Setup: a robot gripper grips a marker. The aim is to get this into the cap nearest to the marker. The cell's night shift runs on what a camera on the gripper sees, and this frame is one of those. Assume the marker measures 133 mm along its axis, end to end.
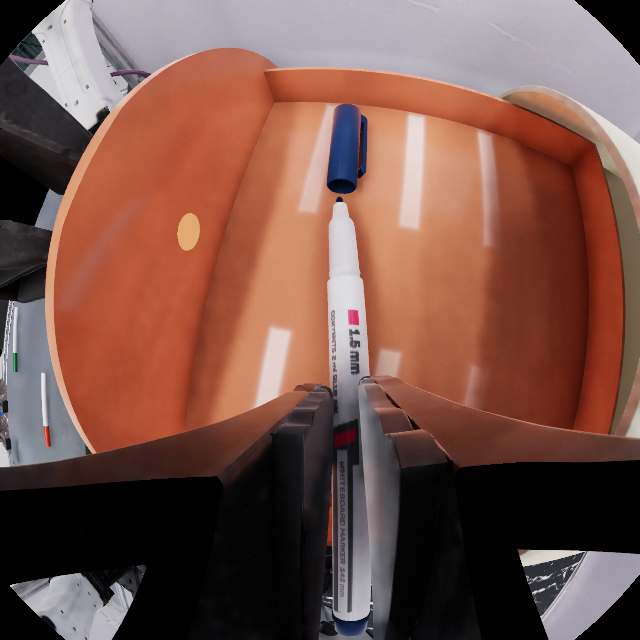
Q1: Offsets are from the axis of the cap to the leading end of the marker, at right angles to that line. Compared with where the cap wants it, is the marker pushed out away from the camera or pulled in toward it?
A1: Pulled in

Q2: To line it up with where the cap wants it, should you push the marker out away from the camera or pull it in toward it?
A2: Push out

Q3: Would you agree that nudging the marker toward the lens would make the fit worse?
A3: Yes

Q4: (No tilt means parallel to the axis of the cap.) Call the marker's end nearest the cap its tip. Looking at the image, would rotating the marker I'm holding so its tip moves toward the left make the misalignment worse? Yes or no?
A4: Yes

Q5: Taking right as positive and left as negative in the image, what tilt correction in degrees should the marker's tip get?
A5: 7°

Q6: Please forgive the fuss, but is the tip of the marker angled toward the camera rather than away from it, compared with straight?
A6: No

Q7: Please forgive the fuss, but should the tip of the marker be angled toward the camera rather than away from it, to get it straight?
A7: Yes

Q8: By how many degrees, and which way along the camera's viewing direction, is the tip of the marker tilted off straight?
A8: 14° away from the camera
